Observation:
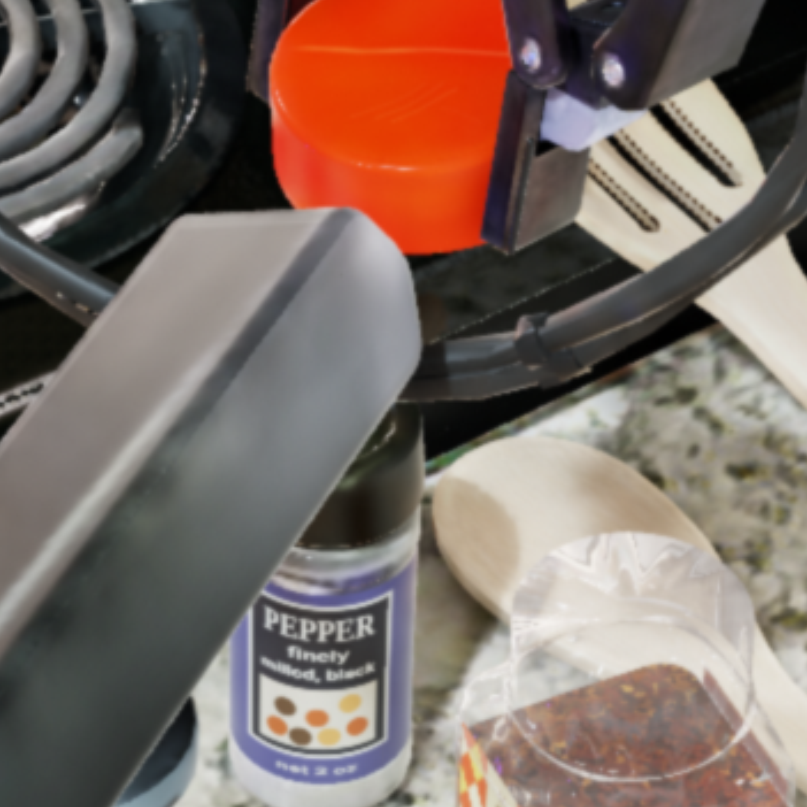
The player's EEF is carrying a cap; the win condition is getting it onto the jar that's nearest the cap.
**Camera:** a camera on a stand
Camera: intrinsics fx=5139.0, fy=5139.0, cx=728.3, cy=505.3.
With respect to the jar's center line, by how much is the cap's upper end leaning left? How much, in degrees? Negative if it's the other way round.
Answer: +4
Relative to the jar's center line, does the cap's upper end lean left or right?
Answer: Left
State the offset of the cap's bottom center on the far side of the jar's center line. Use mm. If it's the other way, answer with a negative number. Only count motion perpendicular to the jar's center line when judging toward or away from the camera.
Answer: -9
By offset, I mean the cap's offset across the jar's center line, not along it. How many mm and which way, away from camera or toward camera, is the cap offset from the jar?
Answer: 9 mm toward the camera.
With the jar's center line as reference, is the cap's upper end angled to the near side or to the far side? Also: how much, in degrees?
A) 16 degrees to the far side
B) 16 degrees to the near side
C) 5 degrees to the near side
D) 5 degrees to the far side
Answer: C
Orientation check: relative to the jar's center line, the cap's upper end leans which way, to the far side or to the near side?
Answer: Near side
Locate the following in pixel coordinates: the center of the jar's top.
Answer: (633, 616)
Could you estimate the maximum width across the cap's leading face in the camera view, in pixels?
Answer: 301
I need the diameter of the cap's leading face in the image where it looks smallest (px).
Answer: 208
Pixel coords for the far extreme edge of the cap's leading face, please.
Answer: (432, 47)
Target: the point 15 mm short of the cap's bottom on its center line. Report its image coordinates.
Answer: (421, 92)
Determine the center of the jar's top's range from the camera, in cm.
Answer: 105.3 cm
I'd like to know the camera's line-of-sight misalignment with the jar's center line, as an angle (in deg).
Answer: 46
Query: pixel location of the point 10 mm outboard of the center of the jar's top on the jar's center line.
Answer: (636, 581)
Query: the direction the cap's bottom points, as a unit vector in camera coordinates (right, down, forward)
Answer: [0.00, 0.67, 0.74]
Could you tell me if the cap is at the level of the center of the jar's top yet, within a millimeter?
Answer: No
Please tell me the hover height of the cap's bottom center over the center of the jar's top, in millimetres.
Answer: 127
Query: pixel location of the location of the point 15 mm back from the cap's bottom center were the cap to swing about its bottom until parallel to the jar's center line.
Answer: (427, 88)
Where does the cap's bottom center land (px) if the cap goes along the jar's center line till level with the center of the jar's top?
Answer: (407, 635)
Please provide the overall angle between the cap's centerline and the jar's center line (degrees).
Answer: 6
